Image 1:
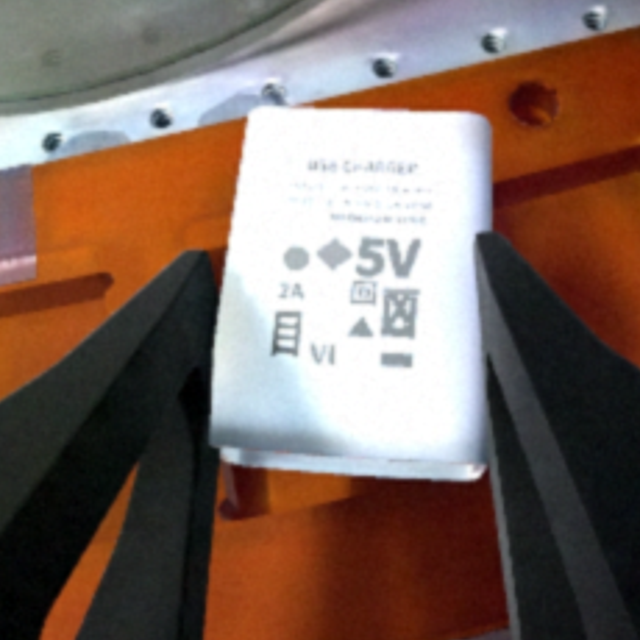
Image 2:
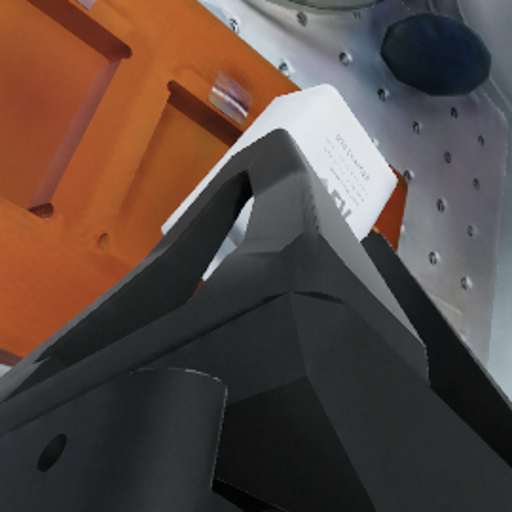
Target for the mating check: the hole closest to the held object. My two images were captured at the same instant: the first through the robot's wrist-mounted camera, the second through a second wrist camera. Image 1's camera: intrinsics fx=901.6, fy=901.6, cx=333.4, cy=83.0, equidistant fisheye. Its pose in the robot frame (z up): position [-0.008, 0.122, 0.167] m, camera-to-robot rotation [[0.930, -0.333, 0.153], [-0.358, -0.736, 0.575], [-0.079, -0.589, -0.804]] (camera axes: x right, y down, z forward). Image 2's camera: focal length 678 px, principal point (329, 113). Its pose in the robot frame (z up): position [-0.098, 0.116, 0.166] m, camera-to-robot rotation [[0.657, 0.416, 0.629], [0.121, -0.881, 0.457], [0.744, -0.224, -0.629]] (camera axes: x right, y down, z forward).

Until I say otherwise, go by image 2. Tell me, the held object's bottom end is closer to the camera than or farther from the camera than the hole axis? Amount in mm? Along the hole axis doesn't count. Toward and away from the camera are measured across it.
farther, 6.7 mm
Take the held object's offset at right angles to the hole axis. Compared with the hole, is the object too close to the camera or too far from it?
Too far
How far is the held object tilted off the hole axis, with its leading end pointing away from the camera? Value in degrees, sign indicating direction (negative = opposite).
5.5
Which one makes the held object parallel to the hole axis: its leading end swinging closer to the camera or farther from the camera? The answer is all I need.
closer
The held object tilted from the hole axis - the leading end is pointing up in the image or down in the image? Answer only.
up
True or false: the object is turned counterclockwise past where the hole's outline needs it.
False
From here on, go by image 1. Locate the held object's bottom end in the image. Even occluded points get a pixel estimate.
(365, 318)
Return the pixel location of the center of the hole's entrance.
(311, 358)
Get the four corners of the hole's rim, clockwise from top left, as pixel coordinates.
(175, 255), (393, 206), (468, 468), (220, 525)
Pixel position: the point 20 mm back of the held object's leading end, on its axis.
(355, 277)
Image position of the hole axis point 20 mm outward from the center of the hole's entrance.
(297, 313)
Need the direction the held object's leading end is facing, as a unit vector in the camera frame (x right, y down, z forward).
[0.09, 0.49, 0.86]
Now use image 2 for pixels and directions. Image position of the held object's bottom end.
(260, 206)
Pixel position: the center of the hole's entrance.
(196, 194)
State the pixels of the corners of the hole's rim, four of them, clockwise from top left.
(170, 76), (273, 153), (222, 315), (94, 247)
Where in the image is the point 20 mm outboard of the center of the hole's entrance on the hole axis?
(249, 181)
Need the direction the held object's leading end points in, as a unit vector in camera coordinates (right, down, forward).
[-0.69, 0.16, 0.70]
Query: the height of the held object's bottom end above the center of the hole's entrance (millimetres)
14.5 mm
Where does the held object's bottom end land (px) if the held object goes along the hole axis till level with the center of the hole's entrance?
(221, 214)
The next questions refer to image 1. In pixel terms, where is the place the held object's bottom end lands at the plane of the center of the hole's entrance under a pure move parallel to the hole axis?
(369, 351)
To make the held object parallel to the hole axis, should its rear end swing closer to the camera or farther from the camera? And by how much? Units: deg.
farther, 6.2 deg
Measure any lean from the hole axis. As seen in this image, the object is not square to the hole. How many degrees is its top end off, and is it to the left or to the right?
2.1 degrees, to the left
